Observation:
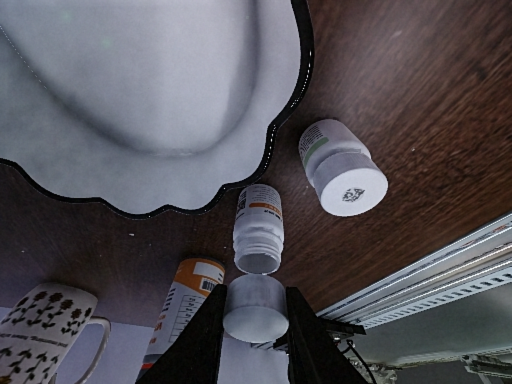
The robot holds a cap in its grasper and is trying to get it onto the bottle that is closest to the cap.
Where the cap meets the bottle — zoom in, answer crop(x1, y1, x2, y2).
crop(170, 210, 300, 340)
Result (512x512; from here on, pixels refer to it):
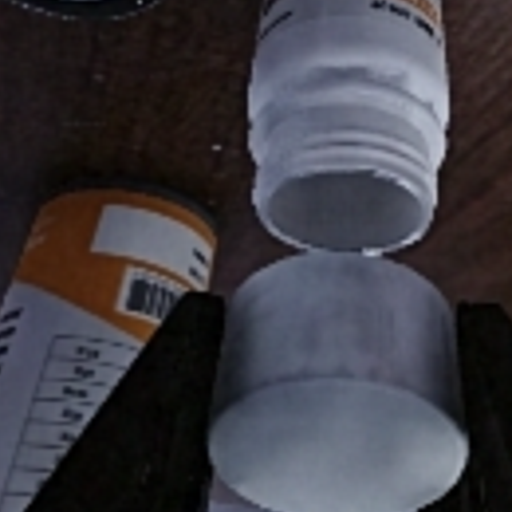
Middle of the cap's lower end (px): (340, 328)
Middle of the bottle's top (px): (344, 215)
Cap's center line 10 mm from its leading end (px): (337, 410)
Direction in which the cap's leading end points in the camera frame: [0.03, -0.44, 0.90]
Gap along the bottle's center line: 13.8 mm
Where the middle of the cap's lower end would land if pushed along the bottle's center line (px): (343, 226)
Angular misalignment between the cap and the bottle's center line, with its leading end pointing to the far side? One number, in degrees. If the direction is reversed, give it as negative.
13
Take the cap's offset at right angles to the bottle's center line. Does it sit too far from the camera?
Yes.
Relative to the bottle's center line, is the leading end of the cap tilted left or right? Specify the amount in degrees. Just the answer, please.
0 degrees
